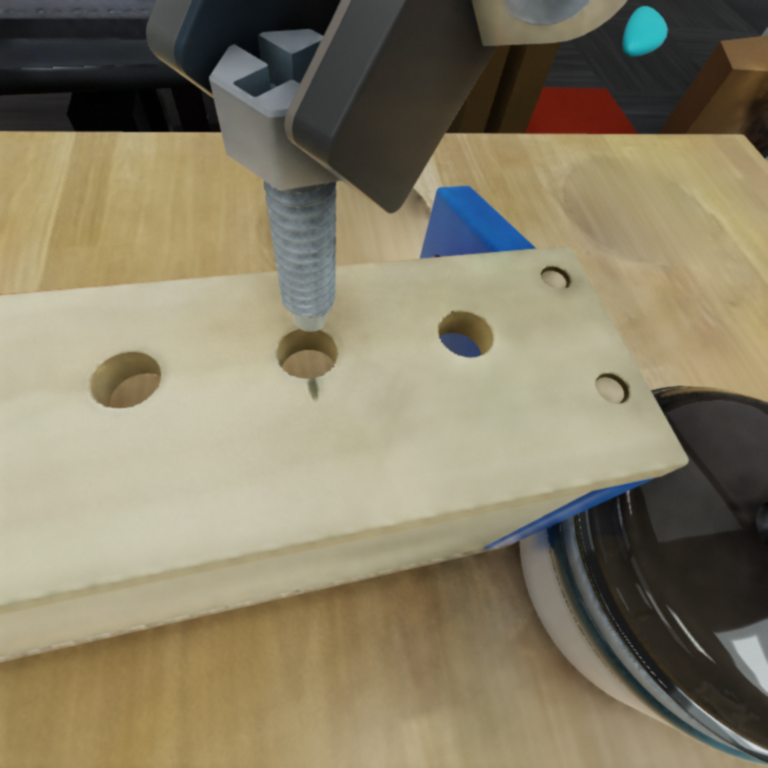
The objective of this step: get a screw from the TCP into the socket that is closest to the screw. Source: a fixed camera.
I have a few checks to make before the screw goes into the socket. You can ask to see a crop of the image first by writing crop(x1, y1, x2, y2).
crop(130, 170, 420, 460)
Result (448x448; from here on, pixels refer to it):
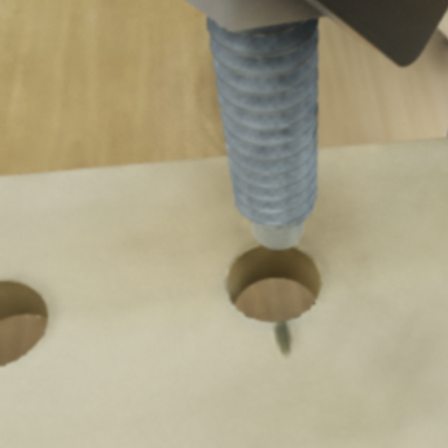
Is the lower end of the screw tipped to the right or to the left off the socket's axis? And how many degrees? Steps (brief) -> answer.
Lower end at (278, 230)
30 mm back along its center line: (266, 61)
If it were straight, that would be at (268, 58)
The difference has a component of 2.5 px to the left
At about 9.6 px/mm, that's 2.5 / 9.6 = 0.3 mm
Its top leans asin(0.3 / 30) = 1° that way, so its lower end points to the right
Final answer: 1° right
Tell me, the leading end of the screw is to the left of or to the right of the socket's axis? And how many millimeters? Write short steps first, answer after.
Lower end at (278, 230), socket at (274, 281)
Gap along the axis ≈ 10.2 mm
Pushed straight in, it lands at (280, 270)
Its miss has a component of 7.3 px to the right
Scale that way ≈ 6.5 px/mm
Offset = 7.3 / 6.5 = 1.1 mm
Final answer: 1.1 mm right
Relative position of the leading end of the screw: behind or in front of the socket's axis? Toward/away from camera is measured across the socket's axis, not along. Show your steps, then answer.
Lower end at (278, 230), socket at (274, 281)
Gap along the axis ≈ 10.2 mm
Pushed straight in, it lands at (280, 270)
Its miss has a component of 10.3 px away from the viewer
Scale that way ≈ 5.38 px/mm
Offset = 10.3 / 5.38 = 1.9 mm
Final answer: behind
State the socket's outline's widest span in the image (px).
93
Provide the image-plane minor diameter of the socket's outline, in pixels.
78
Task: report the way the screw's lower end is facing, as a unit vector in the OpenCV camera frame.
[-0.10, 0.47, 0.88]
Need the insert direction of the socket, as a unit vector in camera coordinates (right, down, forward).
[-0.11, 0.48, 0.87]
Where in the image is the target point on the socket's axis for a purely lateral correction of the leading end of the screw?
(271, 242)
